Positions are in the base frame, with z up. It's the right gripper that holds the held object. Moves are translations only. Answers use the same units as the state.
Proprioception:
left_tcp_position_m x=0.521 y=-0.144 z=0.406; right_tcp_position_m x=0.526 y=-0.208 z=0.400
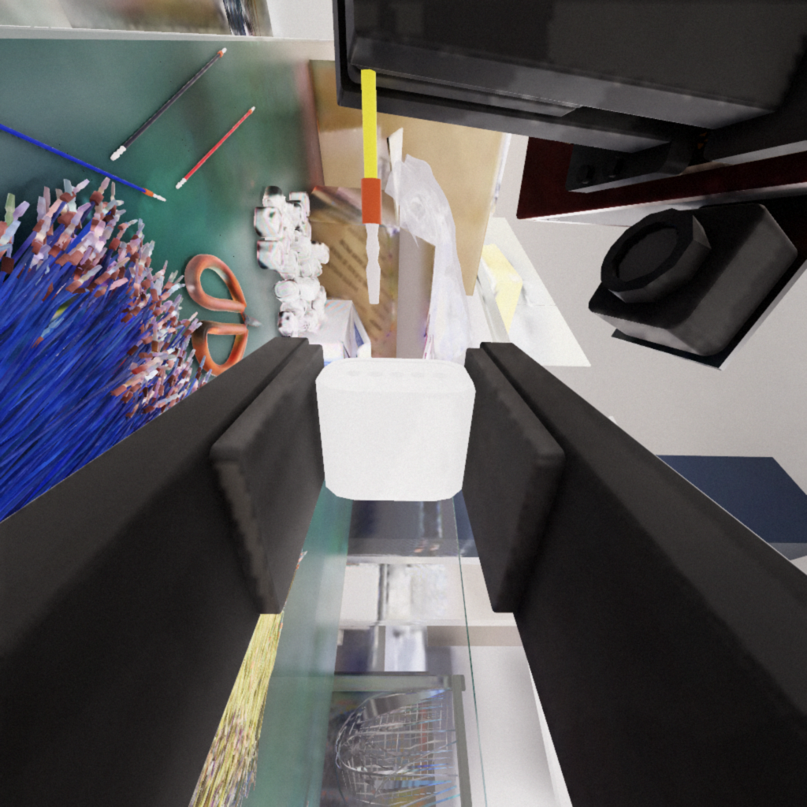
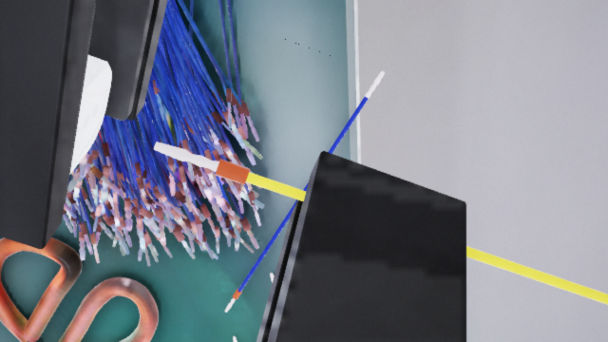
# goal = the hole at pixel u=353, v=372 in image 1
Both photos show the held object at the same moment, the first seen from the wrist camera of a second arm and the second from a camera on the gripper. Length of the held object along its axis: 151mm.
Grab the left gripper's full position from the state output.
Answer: x=0.521 y=-0.144 z=0.406
